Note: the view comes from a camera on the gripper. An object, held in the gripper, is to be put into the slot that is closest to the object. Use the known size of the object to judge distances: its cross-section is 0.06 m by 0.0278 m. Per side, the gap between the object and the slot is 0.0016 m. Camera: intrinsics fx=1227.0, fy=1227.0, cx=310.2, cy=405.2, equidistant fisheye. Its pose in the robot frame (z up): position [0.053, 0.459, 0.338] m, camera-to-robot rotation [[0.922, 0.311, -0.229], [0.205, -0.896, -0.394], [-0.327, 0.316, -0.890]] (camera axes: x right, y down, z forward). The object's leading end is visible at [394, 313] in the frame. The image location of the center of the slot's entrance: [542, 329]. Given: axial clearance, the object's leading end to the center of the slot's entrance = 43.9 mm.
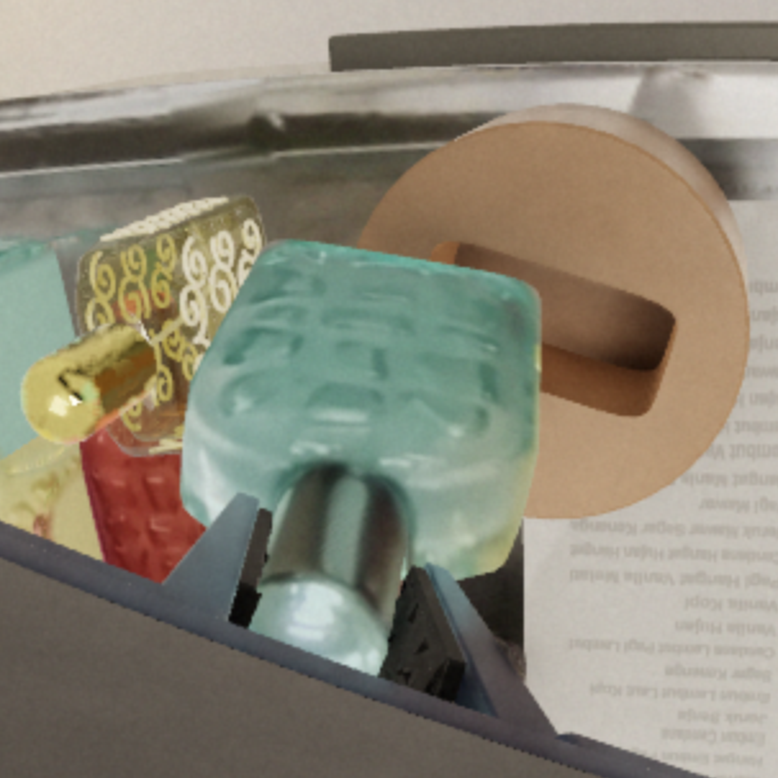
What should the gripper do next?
Tilt the object's back end 9° to the left and 10° toward the top of the picture, pivoting on its leading end. Twist it 4° clockwise, as seen from its back end. Shift the object 25.5 mm to the right and 12.9 mm toward the bottom of the picture. Then slide it straight in.
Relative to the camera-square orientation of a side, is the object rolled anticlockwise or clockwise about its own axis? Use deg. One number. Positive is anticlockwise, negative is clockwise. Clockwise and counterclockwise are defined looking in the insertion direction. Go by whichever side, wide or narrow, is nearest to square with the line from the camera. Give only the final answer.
5
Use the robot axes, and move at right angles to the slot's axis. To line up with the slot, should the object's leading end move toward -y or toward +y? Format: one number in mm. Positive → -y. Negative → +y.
7.0
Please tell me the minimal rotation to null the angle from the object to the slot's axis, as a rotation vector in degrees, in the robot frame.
[-8, -11, 0]
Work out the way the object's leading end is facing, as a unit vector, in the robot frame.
[-0.19, 0.14, -0.97]
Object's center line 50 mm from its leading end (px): [363, 433]
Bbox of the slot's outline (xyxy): [406, 232, 684, 426]
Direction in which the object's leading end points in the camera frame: [0.17, -0.49, 0.86]
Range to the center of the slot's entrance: 30.0 cm
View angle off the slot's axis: 17°
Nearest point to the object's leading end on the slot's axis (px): [510, 383]
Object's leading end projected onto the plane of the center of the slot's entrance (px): [441, 268]
